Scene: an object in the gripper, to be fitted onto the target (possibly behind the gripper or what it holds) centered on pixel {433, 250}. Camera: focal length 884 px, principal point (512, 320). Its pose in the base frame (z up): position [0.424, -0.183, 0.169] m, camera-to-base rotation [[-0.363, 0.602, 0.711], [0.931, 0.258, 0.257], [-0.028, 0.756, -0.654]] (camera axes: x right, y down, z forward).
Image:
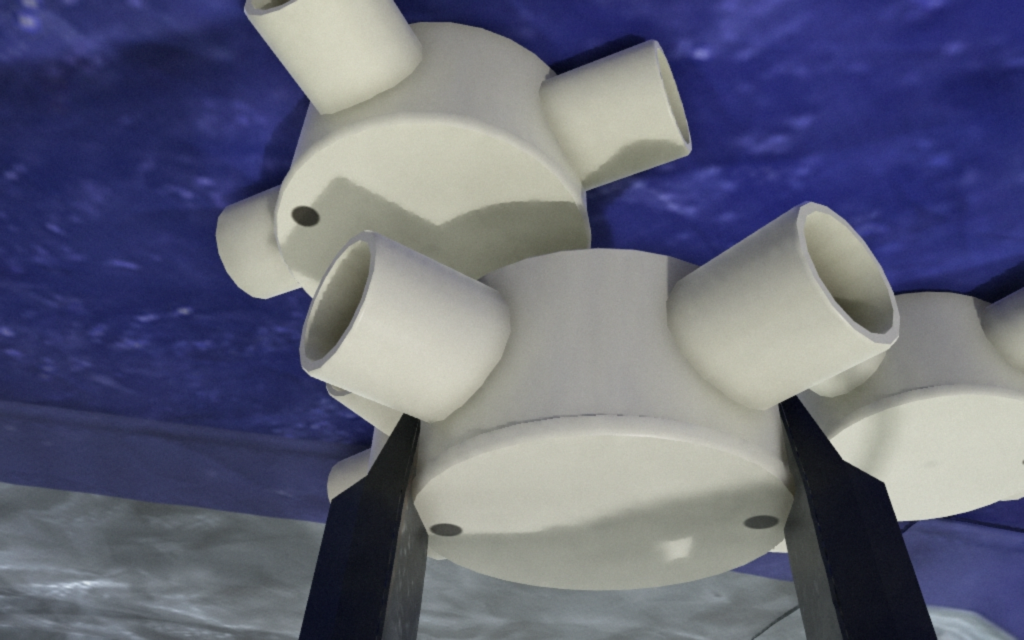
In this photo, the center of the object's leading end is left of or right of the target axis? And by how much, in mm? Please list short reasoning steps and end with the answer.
Leading end at (594, 351), target at (433, 250)
Gap along the axis ≈ 23.6 mm
Pushed straight on, it lands at (590, 264)
Its miss has a component of 158.0 px right
Scale that way ≈ 4.73 px/mm
Offset = 158.0 / 4.73 = 33.4 mm
Answer: 33.4 mm right
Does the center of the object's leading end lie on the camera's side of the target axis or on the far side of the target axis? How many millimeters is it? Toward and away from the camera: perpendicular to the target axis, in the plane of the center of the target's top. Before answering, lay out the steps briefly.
Leading end at (594, 351), target at (433, 250)
Gap along the axis ≈ 23.6 mm
Pushed straight on, it lands at (590, 264)
Its miss has a component of 8.6 px away from the camera
Scale that way ≈ 3.35 px/mm
Offset = 8.6 / 3.35 = 2.6 mm
Answer: 2.6 mm to the far side
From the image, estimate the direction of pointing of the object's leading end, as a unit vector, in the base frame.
[-0.08, -0.03, -1.00]
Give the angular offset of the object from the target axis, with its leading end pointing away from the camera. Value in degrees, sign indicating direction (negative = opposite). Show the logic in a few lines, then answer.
If it were straight, the object would be seen about 51° from end-on
It's seen about 56° from end-on
Its back end leans 56 - 51 = 5° away from the camera, so its leading end points towards the camera
Answer: -5
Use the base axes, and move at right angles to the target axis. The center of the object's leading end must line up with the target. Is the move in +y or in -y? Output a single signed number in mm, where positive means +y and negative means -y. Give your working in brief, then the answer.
Move right ≈ -33.4 mm, along [-0.34, 0.94, 0.00]
Move away from the camera ≈ -2.6 mm, along [0.94, 0.34, 0.00]
y: -33.4 × 0.94 + -2.6 × 0.34 = -32.3 mm
Answer: -32.3
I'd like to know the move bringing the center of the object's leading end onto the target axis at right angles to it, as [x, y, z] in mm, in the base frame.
[8.9, -32.3, 0.0]
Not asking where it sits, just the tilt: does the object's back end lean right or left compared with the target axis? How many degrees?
0 degrees
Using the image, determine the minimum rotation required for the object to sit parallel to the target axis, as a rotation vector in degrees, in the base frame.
[2, -5, 0]
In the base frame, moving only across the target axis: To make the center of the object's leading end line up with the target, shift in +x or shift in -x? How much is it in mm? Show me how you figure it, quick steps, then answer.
Move right ≈ -33.4 mm, along [-0.34, 0.94, 0.00]
Move away from the camera ≈ -2.6 mm, along [0.94, 0.34, 0.00]
x: -33.4 × -0.34 + -2.6 × 0.94 = 8.9 mm
Answer: 8.9 mm +x
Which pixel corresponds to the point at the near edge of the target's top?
(426, 118)
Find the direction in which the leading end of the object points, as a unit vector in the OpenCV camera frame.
[0.03, -0.81, 0.59]
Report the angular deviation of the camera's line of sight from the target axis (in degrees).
45
